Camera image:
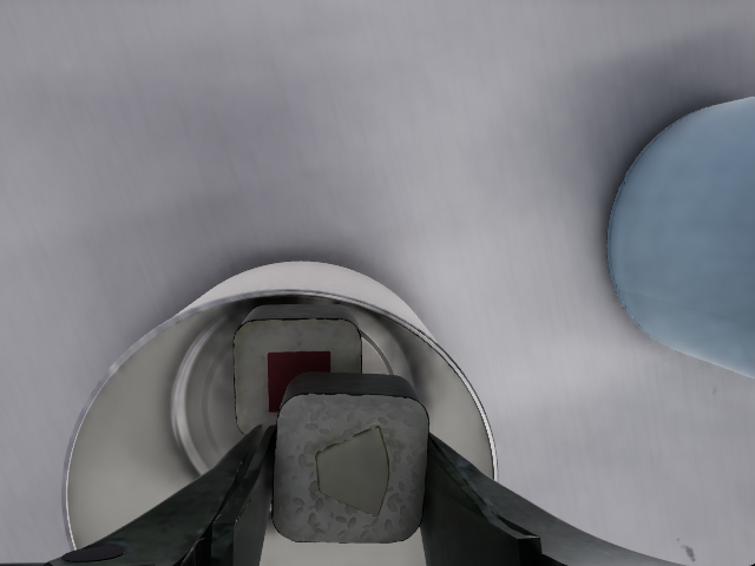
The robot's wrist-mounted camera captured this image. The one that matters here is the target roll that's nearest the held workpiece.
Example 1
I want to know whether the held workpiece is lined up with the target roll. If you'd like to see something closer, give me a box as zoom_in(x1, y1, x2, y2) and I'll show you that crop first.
zoom_in(100, 146, 520, 566)
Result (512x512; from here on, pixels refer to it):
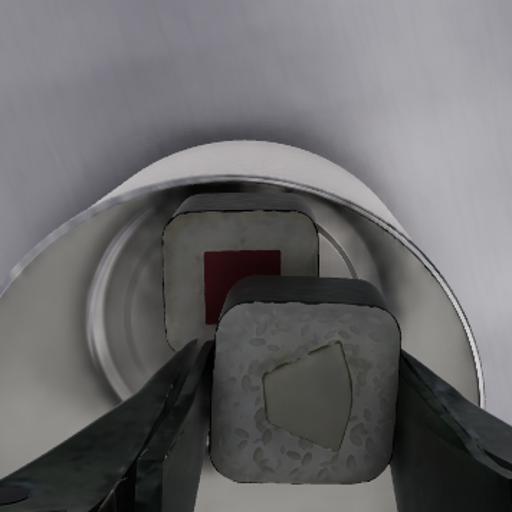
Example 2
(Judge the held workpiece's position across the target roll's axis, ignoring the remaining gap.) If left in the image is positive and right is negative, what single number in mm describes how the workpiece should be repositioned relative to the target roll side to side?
+16.7 mm
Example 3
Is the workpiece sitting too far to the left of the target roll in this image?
No
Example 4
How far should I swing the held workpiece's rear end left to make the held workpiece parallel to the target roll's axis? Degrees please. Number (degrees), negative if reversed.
-0.7
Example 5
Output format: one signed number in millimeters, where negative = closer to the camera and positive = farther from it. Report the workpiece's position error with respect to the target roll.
13.5
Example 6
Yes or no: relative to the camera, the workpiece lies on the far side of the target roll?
Yes
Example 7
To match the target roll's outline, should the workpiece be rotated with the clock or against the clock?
against
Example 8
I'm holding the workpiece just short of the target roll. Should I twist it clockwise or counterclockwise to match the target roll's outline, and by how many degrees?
Counterclockwise, 3.7 degrees.
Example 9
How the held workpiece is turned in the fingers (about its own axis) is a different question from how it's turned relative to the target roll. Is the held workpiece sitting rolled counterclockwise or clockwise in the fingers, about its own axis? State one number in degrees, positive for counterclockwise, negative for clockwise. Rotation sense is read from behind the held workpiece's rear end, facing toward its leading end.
0.0
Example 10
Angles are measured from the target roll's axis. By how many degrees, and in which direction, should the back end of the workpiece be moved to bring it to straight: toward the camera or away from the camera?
5.2°, away from the camera
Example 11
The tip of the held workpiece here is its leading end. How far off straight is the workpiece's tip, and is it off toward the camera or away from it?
5.2°, away from the camera
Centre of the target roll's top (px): (241, 286)
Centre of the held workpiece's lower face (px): (302, 353)
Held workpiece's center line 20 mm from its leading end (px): (305, 388)
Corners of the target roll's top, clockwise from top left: (158, 211), (319, 209), (318, 356), (164, 362)
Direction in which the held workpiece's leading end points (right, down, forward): [-0.09, -0.06, 0.99]
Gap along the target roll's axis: 11.8 mm
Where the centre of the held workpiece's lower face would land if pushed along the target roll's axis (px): (300, 333)
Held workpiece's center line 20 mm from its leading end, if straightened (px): (306, 396)
